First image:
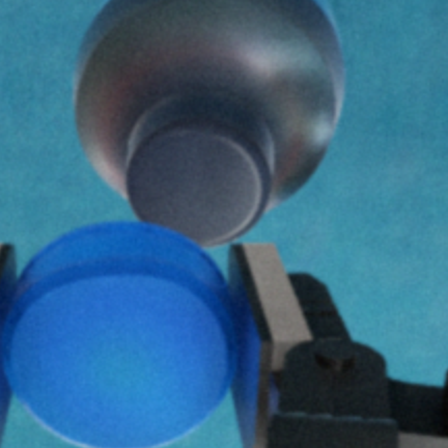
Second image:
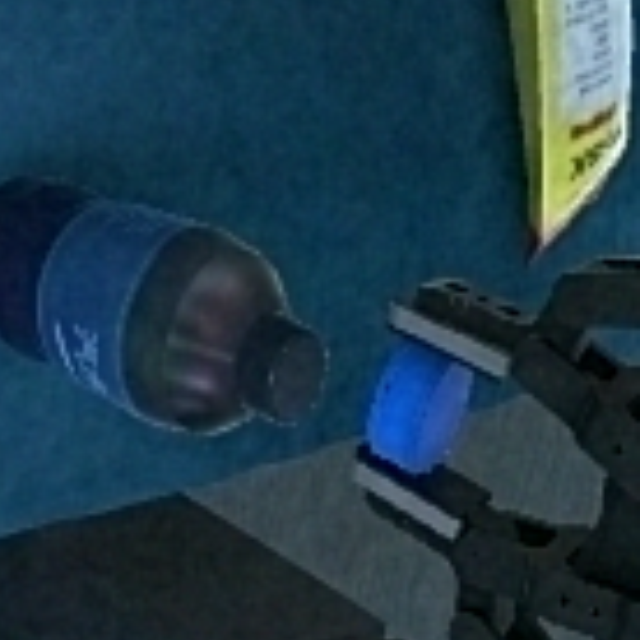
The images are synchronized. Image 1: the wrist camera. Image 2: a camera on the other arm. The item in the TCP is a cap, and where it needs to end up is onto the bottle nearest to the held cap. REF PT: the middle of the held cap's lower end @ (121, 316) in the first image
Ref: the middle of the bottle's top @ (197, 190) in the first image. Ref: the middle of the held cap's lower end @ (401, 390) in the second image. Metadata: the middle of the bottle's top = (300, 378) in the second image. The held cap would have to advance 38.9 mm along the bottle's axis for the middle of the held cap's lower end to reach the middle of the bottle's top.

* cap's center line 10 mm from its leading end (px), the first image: (121, 347)
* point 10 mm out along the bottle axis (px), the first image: (194, 217)
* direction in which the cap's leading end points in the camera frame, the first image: [-0.01, -0.31, 0.95]
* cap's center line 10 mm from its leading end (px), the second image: (431, 406)
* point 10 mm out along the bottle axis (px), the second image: (324, 390)
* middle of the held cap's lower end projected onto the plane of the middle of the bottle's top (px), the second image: (301, 344)
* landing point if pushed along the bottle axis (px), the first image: (145, 195)

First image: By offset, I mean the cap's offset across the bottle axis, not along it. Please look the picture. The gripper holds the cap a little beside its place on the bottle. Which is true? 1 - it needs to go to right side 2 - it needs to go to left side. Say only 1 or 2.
1

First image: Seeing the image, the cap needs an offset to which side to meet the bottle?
The right

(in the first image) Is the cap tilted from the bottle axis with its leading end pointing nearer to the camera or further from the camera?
further

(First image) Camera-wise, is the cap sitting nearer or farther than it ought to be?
farther

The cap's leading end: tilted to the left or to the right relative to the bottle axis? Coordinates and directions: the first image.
left
